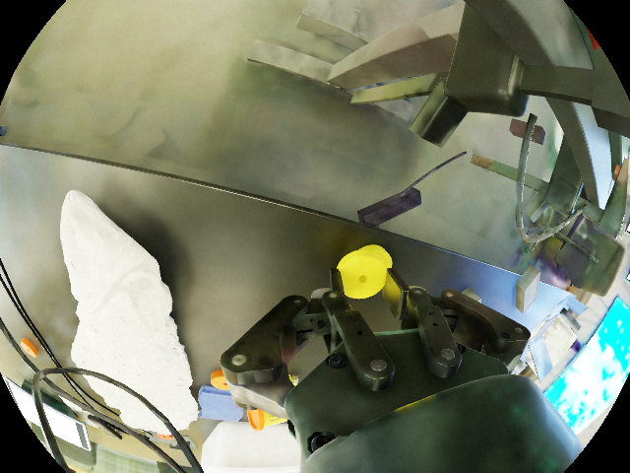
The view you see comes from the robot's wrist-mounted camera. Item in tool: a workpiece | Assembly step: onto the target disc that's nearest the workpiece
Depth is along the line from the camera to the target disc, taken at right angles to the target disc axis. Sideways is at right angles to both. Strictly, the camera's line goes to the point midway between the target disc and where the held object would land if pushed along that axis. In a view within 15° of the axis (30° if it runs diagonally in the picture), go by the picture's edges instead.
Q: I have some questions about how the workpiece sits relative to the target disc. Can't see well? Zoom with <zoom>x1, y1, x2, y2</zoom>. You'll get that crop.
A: <zoom>270, 230, 420, 380</zoom>
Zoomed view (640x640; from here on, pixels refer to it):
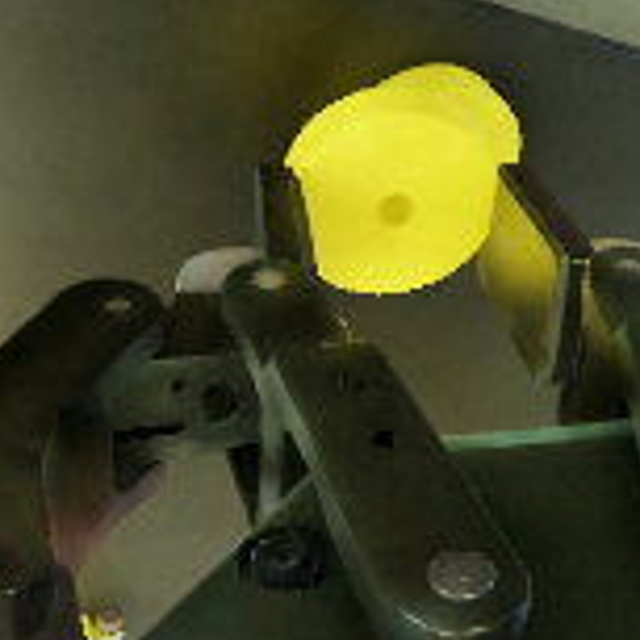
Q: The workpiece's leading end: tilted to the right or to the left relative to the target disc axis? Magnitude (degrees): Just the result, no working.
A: 8° right
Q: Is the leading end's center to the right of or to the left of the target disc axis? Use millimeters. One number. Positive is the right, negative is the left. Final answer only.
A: -8.2
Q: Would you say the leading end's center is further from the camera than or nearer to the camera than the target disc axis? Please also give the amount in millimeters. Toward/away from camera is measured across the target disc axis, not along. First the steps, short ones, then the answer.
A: Leading end at [384, 176], target disc at [438, 174]
Gap along the axis ≈ 6.9 mm
Pushed straight on, it lands at [370, 153]
Its miss has a component of 56.3 px nearer to the camera
Scale that way ≈ 3.9 px/mm
Offset = 56.3 / 3.9 = 14.4 mm
Final answer: 14.4 mm nearer
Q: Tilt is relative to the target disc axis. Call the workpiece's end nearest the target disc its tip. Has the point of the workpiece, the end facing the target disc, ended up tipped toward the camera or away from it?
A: Away from it
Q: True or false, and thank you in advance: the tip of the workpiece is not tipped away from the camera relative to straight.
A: False
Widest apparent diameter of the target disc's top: 191 px
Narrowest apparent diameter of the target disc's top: 133 px
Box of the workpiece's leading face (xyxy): [280, 83, 485, 259]
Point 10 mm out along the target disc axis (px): [461, 205]
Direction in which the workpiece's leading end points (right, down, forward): [-0.01, -0.41, 0.91]
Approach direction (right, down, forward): [-0.23, -0.46, 0.86]
